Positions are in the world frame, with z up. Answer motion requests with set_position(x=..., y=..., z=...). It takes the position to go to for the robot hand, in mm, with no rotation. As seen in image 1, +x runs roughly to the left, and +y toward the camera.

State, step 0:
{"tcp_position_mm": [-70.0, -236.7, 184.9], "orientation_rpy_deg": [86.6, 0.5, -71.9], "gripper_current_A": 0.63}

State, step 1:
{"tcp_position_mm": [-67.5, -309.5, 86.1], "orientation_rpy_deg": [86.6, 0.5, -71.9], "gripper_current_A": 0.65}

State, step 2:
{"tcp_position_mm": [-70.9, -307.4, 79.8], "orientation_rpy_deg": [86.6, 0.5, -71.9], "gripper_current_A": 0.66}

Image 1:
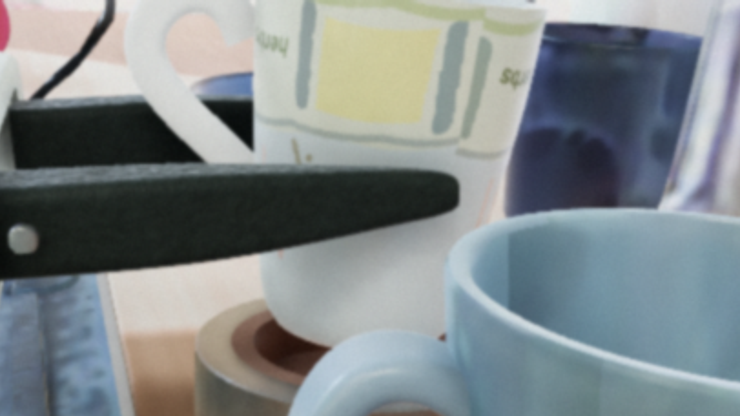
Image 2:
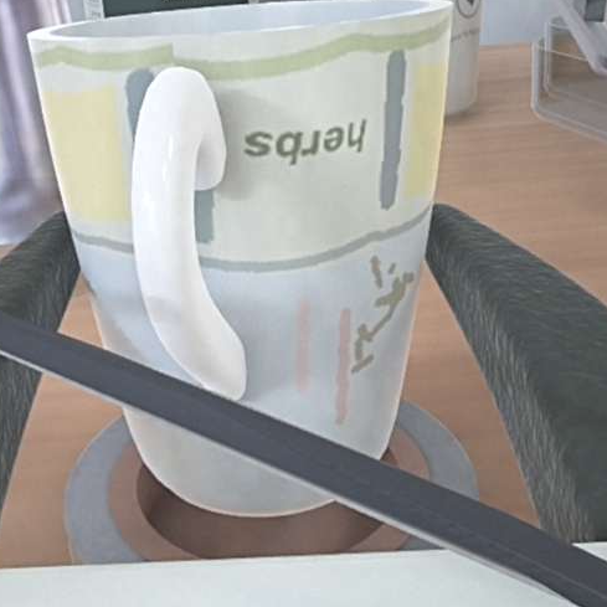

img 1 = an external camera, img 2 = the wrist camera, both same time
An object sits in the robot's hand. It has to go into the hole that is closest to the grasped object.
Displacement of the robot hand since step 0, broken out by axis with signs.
[-0.9, -70.7, -105.1]

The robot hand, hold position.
set_position(x=-70.9, y=-307.4, z=79.8)
